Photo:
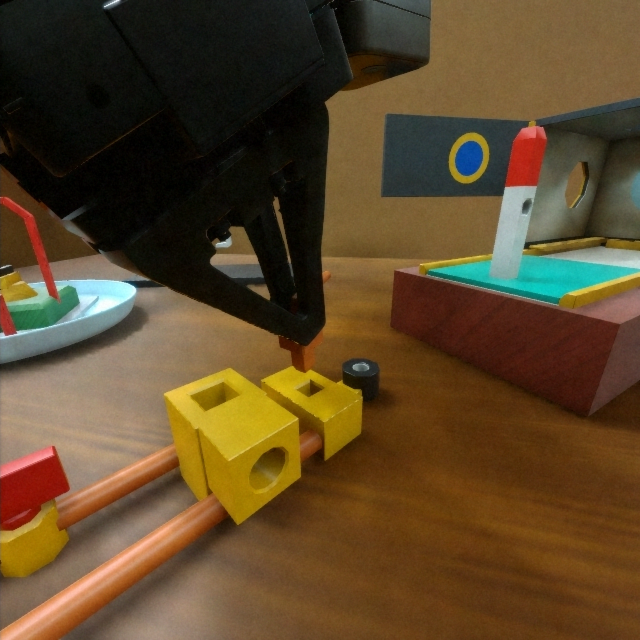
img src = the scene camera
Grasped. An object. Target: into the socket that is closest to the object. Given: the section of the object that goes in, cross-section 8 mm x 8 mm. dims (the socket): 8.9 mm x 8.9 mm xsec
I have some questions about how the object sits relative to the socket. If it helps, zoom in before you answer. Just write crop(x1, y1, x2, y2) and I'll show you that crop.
crop(250, 310, 350, 410)
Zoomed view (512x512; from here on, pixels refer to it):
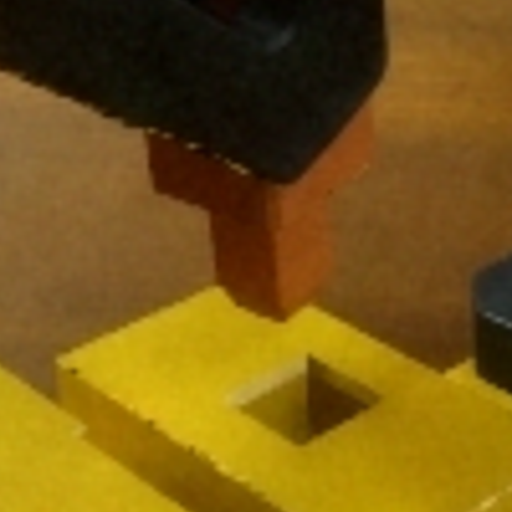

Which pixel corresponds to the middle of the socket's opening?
[303, 398]

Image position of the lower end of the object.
[279, 302]

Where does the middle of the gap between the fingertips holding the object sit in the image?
[258, 87]

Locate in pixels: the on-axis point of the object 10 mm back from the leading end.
[268, 209]

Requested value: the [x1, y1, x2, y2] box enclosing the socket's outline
[228, 358, 378, 442]

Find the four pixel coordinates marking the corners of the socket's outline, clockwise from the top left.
[228, 398], [306, 358], [378, 398], [300, 442]

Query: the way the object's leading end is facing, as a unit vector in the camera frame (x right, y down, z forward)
[0.07, 0.91, 0.41]

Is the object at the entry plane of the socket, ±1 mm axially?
no

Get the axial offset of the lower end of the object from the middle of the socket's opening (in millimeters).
6.1 mm

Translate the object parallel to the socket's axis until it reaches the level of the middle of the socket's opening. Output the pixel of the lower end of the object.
[280, 359]

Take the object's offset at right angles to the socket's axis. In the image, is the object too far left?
Yes

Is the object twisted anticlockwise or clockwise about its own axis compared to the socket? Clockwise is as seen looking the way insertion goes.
anticlockwise

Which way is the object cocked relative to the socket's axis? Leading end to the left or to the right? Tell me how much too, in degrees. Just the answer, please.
right, 4°

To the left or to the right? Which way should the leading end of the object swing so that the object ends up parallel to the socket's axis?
left

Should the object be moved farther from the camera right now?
No
